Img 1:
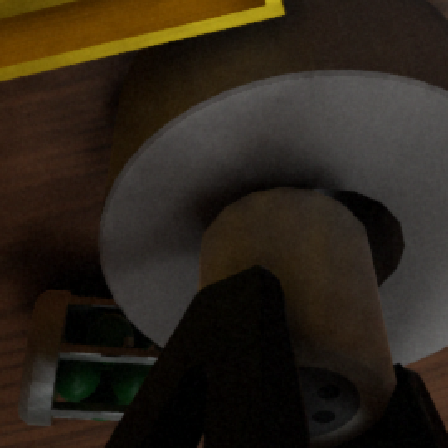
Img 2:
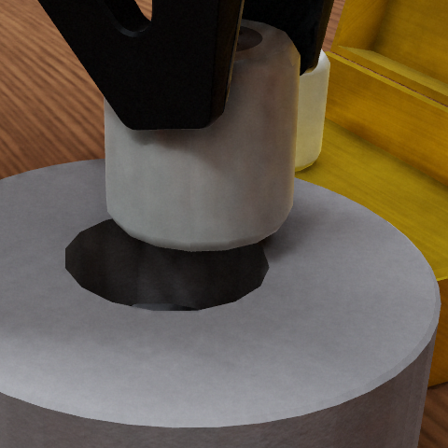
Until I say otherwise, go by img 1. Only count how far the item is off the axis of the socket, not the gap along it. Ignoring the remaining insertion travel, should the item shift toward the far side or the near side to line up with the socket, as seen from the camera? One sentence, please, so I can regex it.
It should shift toward the far side.

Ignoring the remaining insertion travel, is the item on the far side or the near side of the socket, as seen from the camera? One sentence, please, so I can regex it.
It is on the near side.

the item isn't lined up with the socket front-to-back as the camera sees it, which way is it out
forward, toward the camera

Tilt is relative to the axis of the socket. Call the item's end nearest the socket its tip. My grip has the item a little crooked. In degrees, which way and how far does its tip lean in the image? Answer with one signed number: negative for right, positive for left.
-2°

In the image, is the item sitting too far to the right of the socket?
No

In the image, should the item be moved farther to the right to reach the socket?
Yes

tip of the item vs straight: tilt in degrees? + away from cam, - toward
-2°

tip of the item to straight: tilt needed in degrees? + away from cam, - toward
+2°
